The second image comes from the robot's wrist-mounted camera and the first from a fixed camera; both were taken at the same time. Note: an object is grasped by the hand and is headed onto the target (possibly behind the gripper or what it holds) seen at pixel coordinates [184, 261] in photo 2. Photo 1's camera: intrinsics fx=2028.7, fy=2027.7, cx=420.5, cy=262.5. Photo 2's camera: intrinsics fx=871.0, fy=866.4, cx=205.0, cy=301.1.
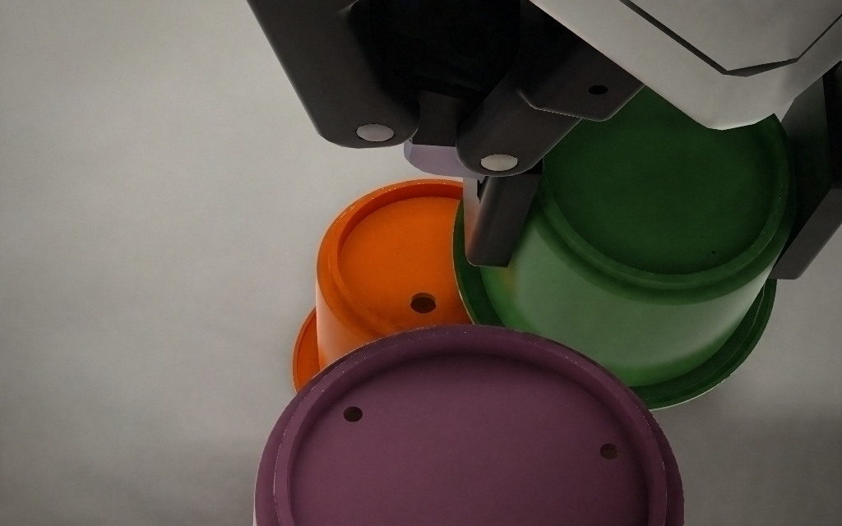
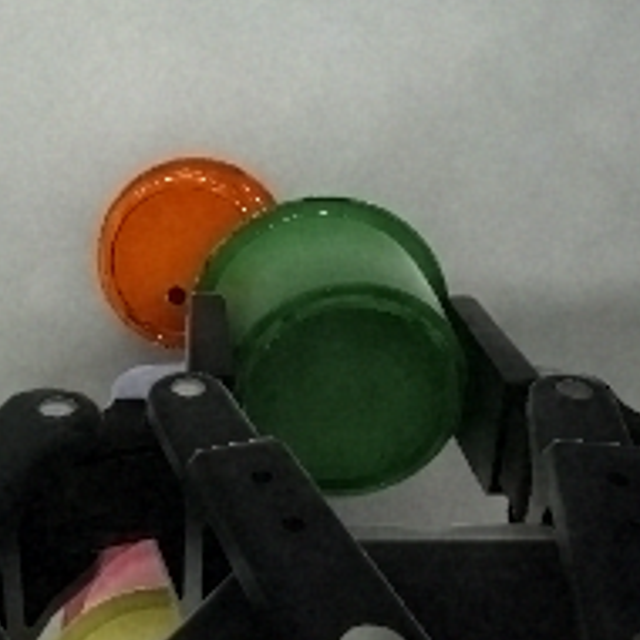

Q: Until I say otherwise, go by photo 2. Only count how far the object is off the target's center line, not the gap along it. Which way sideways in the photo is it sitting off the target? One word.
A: right

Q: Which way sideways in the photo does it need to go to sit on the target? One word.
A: left

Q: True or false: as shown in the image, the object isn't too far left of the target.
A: True

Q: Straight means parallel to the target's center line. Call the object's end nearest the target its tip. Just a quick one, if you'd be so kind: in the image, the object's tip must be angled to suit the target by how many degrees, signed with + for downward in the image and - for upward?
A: +17°

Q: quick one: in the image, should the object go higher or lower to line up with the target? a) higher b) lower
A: a

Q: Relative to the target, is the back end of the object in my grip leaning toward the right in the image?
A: Yes
